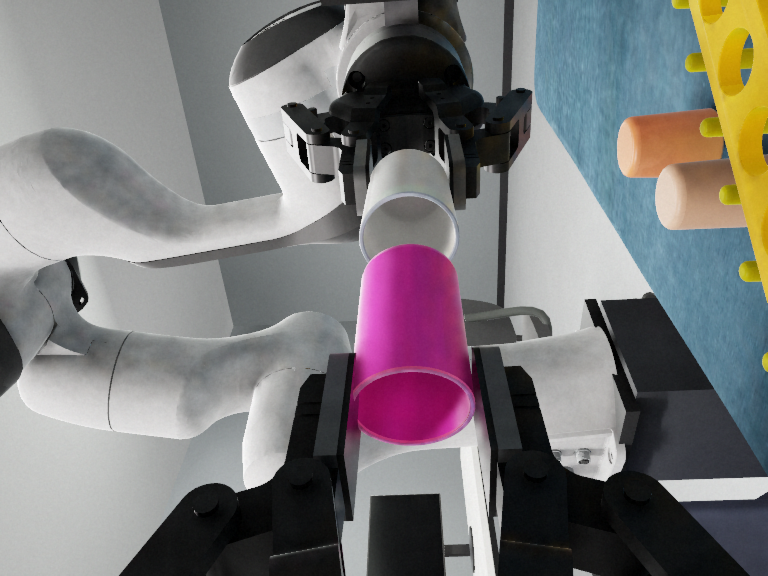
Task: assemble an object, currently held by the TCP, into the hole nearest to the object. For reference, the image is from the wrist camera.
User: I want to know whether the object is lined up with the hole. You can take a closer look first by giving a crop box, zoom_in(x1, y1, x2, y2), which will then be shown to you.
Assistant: zoom_in(270, 120, 680, 530)
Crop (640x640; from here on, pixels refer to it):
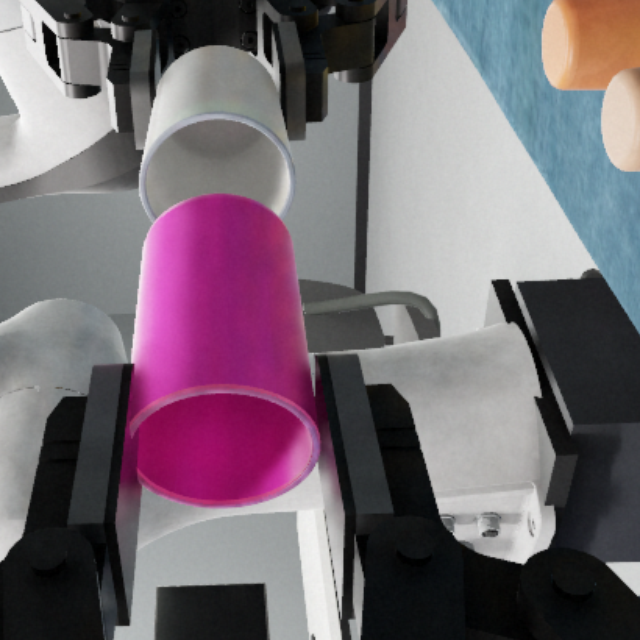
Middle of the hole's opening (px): (217, 186)
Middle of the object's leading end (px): (217, 241)
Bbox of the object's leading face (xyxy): [149, 188, 286, 290]
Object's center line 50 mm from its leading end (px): (225, 443)
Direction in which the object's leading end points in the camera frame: [0.00, -0.68, 0.73]
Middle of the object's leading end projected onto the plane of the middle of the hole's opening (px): (214, 171)
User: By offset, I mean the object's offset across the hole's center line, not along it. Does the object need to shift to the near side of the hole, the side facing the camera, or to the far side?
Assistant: far
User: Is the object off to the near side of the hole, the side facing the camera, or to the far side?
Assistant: near
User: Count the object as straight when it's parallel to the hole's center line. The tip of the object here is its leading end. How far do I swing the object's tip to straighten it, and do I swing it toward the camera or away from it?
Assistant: 11°, away from the camera
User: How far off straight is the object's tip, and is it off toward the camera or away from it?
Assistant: 11°, toward the camera
